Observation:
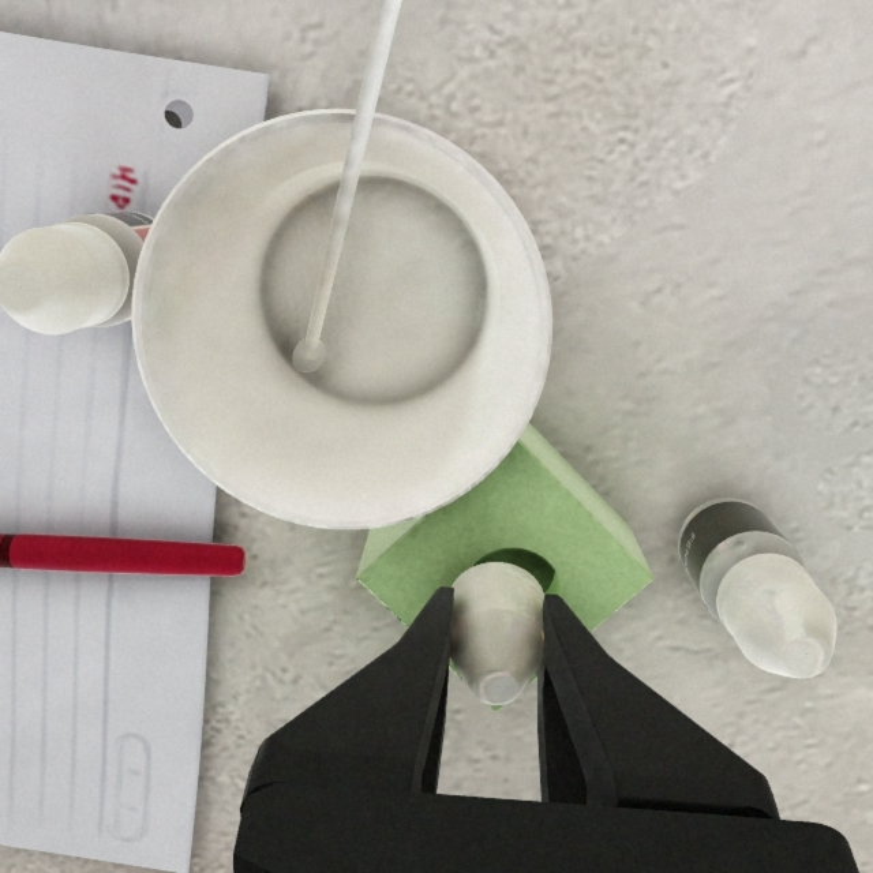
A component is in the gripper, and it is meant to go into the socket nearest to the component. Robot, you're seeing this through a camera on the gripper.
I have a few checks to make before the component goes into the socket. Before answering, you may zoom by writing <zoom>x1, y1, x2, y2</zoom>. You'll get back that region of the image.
<zoom>400, 530, 610, 740</zoom>
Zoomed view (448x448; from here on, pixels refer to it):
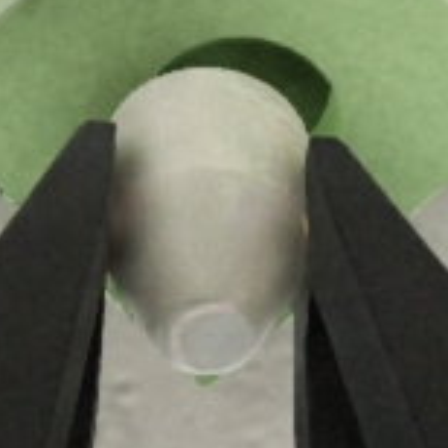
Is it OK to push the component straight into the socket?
Not yet. Tilt the component's tail end 2° to the right and 13° nearer to the camera, pivoting on its leading end. Move the component 3 mm to the right. Then slide it straight in.
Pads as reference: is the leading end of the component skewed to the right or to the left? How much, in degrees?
0°
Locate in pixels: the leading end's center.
(206, 150)
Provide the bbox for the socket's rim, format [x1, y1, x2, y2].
[134, 37, 345, 233]
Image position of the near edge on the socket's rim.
(231, 36)
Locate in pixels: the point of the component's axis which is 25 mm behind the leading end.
(206, 331)
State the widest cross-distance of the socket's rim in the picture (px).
211 px
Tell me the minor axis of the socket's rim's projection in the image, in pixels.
196 px
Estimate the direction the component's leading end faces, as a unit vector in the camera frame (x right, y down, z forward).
[0.05, -0.46, 0.89]
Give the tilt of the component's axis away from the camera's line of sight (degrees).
37°
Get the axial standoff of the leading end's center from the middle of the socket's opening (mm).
4 mm
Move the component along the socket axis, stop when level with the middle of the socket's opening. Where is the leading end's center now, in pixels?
(205, 134)
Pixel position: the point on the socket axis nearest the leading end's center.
(241, 152)
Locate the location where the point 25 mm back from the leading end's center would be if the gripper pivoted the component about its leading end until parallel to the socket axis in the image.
(214, 271)
